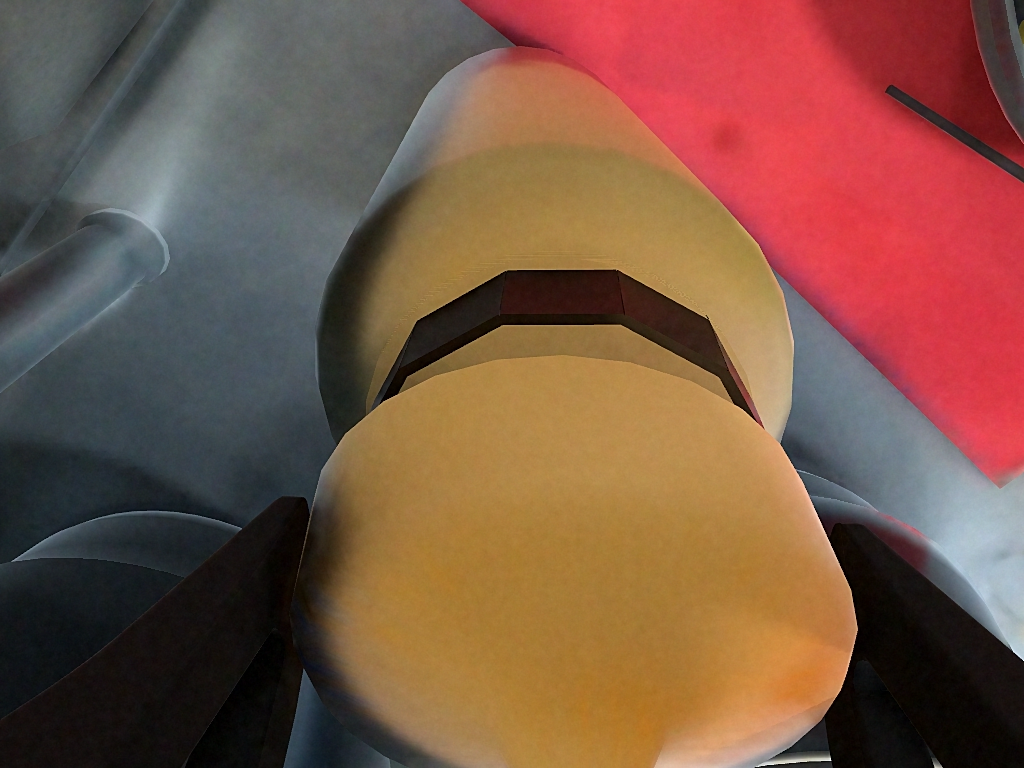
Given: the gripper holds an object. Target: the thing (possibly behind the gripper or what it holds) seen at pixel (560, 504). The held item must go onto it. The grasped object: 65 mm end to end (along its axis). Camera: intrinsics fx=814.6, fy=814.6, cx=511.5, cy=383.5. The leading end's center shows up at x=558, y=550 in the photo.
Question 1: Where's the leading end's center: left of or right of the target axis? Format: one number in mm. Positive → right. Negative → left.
0

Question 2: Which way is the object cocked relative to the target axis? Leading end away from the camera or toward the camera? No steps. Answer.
toward

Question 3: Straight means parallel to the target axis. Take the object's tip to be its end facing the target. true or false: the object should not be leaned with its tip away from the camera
false

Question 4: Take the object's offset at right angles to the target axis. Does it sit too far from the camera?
Yes.

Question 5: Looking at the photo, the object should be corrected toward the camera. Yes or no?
Yes

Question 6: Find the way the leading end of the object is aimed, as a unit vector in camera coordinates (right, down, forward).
[0.03, -0.63, 0.77]

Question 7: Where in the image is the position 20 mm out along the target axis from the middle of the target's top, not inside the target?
x=559, y=614

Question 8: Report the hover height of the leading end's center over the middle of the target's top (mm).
7 mm

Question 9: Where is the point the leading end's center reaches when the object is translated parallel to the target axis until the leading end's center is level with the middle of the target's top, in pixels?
x=559, y=518

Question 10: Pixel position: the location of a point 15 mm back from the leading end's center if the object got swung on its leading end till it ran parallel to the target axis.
x=558, y=640

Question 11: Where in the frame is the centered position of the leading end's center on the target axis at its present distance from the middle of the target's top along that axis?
x=560, y=536

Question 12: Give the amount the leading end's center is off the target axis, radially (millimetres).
2 mm
